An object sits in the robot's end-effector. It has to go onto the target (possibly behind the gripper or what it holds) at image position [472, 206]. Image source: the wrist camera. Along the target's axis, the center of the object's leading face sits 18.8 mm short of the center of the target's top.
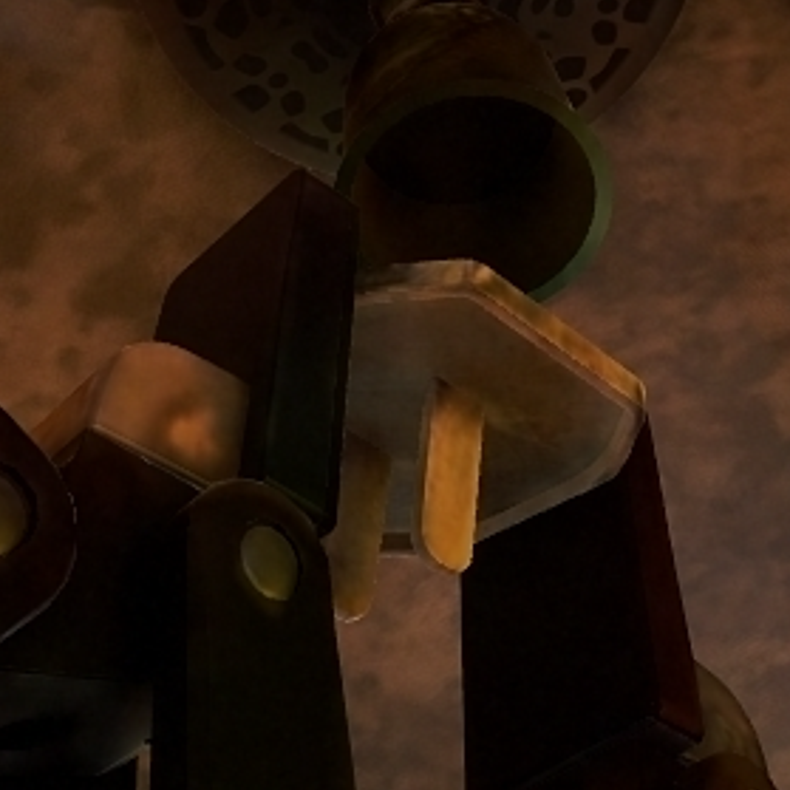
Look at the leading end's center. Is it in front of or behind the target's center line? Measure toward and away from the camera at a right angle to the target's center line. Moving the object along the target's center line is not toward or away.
Behind
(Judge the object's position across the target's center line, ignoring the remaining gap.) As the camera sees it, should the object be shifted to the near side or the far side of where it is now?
the near side
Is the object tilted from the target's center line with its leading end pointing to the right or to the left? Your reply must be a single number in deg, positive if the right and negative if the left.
11.3
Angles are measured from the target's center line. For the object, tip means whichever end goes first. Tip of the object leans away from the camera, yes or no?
No
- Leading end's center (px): (410, 408)
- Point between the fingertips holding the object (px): (412, 340)
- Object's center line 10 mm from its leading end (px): (398, 499)
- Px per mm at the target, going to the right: 9.6
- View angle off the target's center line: 32.0°
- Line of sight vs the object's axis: 53.6°
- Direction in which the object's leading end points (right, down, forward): [0.11, -0.66, 0.75]
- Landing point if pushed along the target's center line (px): (399, 294)
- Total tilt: 16.4°
